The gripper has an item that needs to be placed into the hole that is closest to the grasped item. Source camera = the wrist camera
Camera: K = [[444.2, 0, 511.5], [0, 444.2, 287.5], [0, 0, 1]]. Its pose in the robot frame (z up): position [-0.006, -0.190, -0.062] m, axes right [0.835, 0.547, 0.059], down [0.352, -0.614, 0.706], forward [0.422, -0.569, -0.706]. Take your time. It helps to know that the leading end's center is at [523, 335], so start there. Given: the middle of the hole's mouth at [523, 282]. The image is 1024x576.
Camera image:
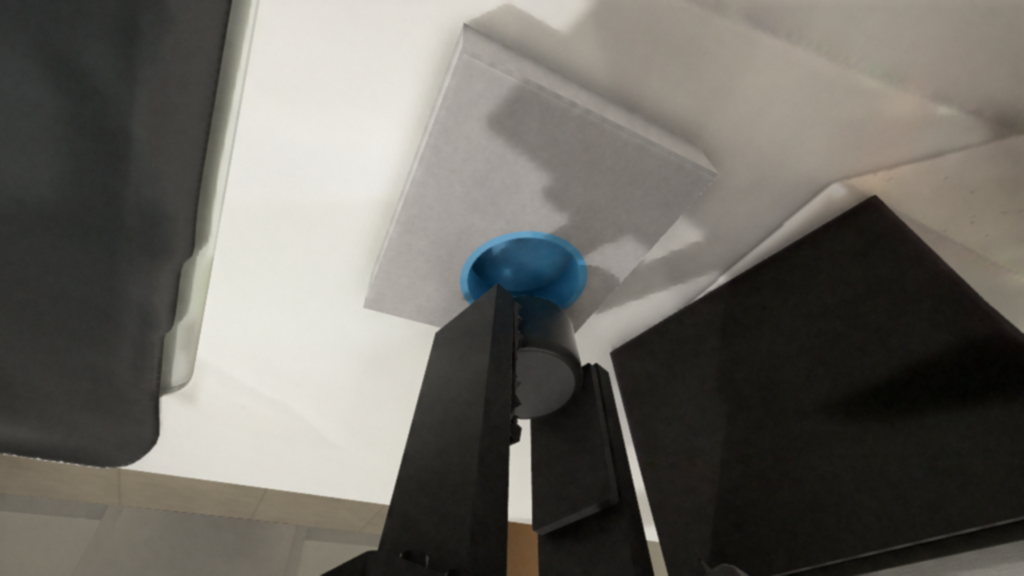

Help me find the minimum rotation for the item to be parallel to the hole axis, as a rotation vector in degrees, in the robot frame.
[8, 7, 0]
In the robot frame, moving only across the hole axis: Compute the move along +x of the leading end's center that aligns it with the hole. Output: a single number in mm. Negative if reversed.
-9.7
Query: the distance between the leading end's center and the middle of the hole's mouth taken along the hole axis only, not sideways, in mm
7.2 mm
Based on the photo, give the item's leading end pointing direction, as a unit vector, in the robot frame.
[0.12, -0.13, -0.98]
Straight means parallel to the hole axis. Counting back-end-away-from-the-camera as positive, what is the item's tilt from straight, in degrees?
-10 degrees
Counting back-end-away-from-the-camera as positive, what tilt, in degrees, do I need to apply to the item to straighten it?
10 degrees
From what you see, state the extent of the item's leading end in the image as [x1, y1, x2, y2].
[473, 294, 573, 370]
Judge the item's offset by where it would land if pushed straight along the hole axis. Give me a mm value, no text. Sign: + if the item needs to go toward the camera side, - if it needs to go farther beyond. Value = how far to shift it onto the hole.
18.3
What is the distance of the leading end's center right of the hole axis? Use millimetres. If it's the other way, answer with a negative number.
-2.0
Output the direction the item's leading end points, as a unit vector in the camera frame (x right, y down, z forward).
[-0.03, -0.57, 0.82]
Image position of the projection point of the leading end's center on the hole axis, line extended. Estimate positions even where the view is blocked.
[525, 298]
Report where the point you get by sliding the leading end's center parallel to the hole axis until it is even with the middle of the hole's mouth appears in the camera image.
[521, 319]
